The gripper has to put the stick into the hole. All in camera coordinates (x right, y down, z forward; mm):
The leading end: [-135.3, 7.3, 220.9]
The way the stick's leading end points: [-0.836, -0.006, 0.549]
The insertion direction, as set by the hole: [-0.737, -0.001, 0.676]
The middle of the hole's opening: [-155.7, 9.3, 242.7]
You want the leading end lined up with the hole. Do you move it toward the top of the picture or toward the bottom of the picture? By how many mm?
down, 2.1 mm
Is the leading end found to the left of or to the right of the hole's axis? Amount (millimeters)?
left, 2.3 mm
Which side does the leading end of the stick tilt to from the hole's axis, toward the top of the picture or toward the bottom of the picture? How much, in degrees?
up, 0.3 degrees
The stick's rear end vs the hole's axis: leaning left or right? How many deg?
right, 9.2 degrees
